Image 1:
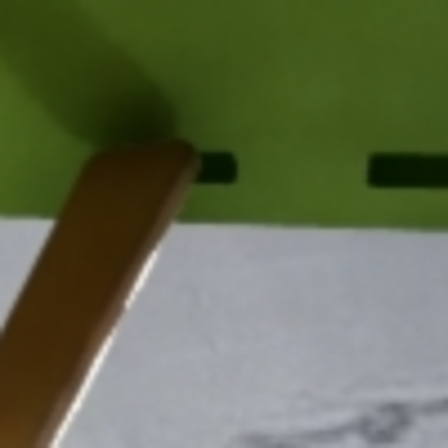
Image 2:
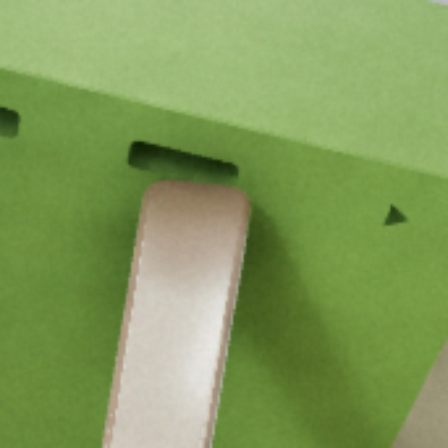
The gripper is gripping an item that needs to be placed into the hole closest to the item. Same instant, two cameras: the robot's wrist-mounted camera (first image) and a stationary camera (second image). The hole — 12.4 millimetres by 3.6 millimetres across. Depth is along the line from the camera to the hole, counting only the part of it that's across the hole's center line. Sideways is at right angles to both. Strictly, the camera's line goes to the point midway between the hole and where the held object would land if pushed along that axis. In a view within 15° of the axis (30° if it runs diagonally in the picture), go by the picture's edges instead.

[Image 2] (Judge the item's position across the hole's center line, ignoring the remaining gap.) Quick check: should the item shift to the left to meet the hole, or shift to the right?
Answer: It should shift to the left.
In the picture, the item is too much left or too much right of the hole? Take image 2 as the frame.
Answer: Too much right
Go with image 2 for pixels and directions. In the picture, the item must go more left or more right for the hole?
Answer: More left
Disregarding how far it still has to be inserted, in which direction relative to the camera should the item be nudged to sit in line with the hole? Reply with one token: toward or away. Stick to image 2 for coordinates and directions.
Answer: toward
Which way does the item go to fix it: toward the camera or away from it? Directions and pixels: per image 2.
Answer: Toward the camera, 2.2 mm.
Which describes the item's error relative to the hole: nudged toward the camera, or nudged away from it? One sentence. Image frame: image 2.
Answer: It's nudged away from the camera.
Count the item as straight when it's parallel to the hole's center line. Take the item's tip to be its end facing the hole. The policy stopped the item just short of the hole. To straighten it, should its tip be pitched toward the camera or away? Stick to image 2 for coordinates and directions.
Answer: Its tip should be pitched toward the camera.
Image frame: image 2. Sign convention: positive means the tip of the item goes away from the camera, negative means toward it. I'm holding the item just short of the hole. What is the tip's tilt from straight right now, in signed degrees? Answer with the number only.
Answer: 2
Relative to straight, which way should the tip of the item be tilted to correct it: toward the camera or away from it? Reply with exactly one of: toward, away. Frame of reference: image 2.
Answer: toward
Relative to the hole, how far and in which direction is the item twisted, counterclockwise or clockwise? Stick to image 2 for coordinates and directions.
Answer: It's twisted 10° counterclockwise.
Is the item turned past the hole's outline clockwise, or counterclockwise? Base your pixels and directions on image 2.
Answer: counterclockwise
